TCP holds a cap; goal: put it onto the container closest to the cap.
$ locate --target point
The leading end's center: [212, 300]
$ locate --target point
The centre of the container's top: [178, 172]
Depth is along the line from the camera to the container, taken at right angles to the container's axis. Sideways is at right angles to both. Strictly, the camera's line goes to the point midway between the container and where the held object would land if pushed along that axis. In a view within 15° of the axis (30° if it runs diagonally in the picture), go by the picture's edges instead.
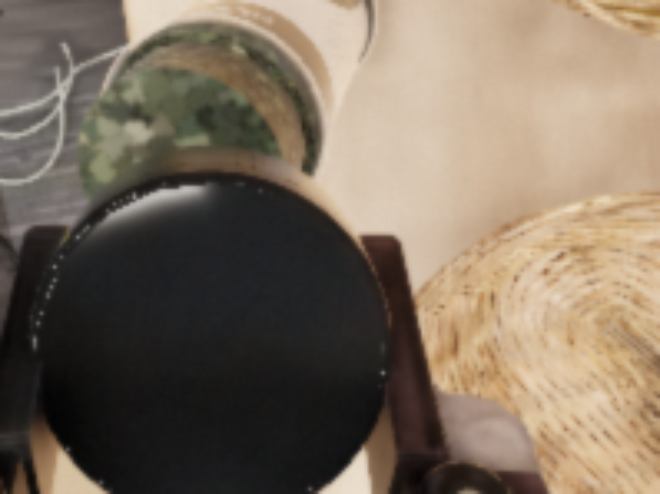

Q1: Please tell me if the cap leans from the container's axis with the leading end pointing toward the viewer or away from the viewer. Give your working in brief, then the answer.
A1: Leading end at [212, 300]
10 mm back along its center line: [211, 325]
If it were straight, that would be at [193, 338]
The difference has a component of 18.0 px toward the viewer
At about 5.52 px/mm, that's 18.0 / 5.52 = 3.3 mm
Its back end leans asin(3.3 / 10) = 19° that way, so its leading end points away from the viewer
=> Away

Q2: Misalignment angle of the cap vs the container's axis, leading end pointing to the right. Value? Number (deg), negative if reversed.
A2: -7

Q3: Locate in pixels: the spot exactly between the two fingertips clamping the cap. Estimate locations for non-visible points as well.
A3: [214, 251]

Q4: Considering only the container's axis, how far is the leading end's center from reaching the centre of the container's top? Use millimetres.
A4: 26.7 mm

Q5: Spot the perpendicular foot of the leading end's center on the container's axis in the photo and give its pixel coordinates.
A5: [125, 243]

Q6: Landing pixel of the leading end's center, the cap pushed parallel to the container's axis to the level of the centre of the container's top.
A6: [253, 220]

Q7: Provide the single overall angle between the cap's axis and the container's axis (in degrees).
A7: 20
